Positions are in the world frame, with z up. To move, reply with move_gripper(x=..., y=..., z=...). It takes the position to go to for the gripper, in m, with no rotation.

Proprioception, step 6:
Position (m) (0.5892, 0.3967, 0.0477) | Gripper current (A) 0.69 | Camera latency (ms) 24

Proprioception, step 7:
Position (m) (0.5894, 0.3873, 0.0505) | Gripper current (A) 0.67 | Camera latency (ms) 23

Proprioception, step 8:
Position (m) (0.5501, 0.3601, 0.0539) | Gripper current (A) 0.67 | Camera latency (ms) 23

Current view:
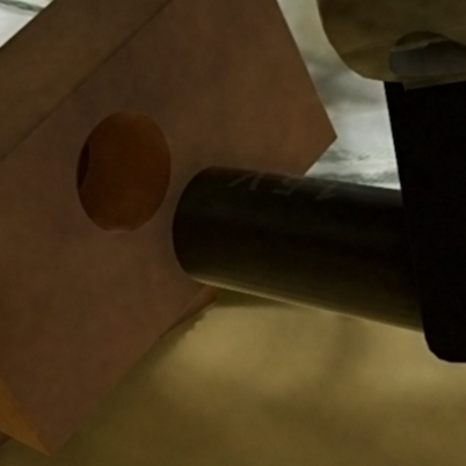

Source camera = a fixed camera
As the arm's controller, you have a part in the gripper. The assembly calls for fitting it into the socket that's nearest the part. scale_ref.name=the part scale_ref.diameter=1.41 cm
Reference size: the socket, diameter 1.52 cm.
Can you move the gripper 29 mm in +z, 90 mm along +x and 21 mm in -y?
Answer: move_gripper(x=0.6401, y=0.3391, z=0.0829)

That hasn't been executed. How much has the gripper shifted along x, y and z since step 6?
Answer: (-0.0391, -0.0366, 0.0062)
